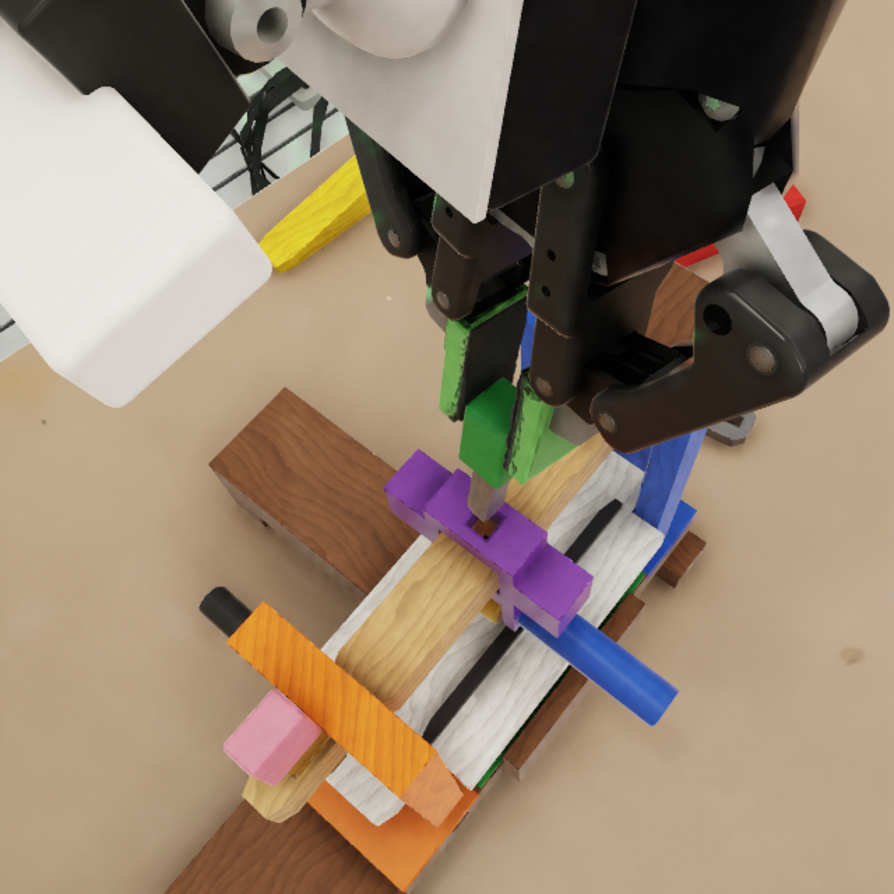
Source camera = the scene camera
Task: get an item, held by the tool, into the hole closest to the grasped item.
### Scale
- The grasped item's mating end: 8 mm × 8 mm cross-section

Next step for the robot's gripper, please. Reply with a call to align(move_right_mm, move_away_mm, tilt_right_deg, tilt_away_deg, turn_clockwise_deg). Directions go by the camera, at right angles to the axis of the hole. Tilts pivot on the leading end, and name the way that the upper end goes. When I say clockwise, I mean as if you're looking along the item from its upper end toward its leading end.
align(0.0, 0.7, -10, -10, -4)
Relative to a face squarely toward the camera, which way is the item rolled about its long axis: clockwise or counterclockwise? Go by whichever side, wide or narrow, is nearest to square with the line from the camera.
Clockwise
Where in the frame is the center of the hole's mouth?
(484, 520)
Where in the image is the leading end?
(483, 512)
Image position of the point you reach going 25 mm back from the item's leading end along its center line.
(493, 465)
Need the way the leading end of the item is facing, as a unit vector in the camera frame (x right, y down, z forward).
[-0.08, 0.59, 0.81]
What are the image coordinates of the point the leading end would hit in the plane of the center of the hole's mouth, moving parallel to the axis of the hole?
(484, 522)
